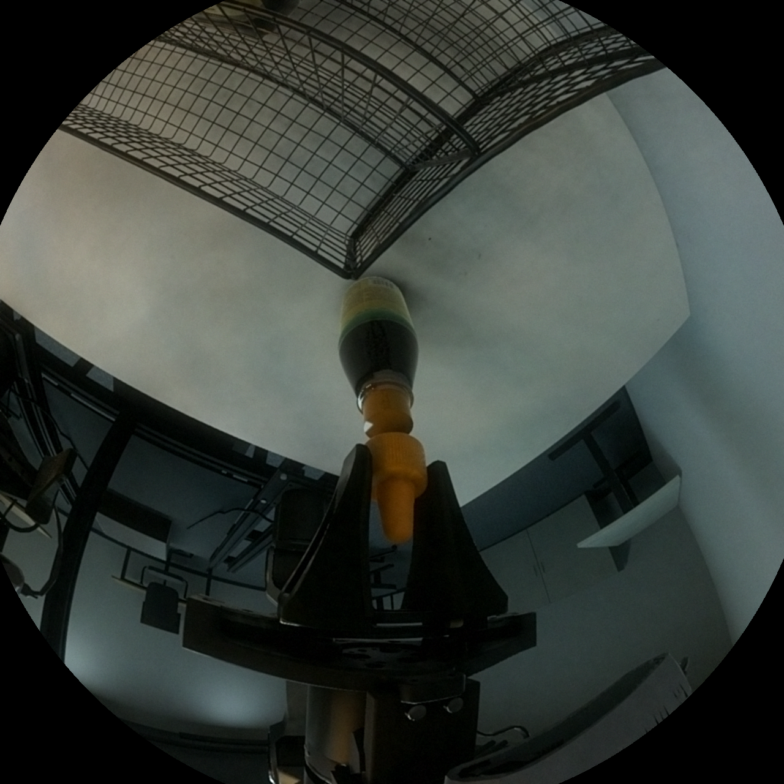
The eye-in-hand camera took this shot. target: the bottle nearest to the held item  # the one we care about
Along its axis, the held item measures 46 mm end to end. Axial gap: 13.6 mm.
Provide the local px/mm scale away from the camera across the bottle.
1.3
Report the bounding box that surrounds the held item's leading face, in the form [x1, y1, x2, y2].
[359, 431, 424, 473]
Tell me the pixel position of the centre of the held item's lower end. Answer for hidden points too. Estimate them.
(392, 454)
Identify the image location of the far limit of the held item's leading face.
(394, 473)
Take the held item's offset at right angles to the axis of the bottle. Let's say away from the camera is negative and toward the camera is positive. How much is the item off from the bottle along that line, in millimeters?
-4.5 mm
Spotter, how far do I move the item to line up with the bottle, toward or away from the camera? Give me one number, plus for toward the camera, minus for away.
+4.5 mm
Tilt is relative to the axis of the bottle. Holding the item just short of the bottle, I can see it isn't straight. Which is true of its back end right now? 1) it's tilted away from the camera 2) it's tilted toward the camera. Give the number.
2
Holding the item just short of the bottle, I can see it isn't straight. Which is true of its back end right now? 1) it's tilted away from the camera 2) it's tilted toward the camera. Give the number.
2
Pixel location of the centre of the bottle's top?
(388, 427)
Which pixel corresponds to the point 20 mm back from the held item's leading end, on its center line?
(394, 488)
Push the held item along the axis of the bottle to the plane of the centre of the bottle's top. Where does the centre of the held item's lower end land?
(389, 433)
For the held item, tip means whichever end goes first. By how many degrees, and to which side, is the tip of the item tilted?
2° to the right
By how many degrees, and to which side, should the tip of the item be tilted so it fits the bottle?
2° to the left
